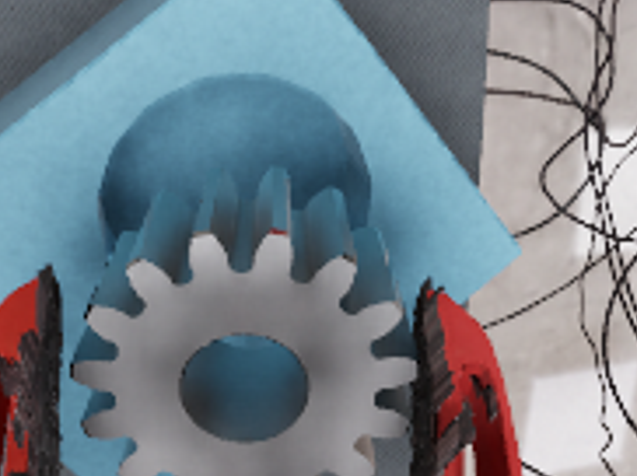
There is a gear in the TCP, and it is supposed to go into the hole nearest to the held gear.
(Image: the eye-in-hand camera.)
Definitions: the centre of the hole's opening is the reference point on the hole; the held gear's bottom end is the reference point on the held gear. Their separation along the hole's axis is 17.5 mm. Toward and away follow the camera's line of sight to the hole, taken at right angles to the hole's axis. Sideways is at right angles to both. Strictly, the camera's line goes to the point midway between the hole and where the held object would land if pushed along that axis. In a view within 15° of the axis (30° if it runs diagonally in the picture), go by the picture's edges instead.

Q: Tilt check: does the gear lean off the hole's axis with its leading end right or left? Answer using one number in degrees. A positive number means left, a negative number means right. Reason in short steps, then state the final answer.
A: Leading end at (250, 302)
20 mm back along its center line: (245, 368)
If it were straight, that would be at (274, 369)
The difference has a component of 26.6 px left
At about 8.01 px/mm, that's 26.6 / 8.01 = 3.3 mm
Its rear end leans asin(3.3 / 20) = 9° that way, so its leading end points right
=> -9
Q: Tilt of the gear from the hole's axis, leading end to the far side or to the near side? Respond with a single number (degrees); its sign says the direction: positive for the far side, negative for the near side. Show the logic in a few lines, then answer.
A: Leading end at (250, 302)
20 mm back along its center line: (245, 368)
If it were straight, that would be at (274, 369)
The difference has a component of 10.2 px to the near side
At about 6.64 px/mm, that's 10.2 / 6.64 = 1.5 mm
Its rear end leans asin(1.5 / 20) = 4° that way, so its leading end points to the far side
=> 4
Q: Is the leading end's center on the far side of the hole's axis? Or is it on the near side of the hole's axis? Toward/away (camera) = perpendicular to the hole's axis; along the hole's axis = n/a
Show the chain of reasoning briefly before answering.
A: Leading end at (250, 302), hole at (237, 207)
Gap along the axis ≈ 17.5 mm
Pushed straight in, it lands at (233, 256)
Its miss has a component of 43.7 px to the far side
Scale that way ≈ 5.67 px/mm
Offset = 43.7 / 5.67 = 7.7 mm
=> far side
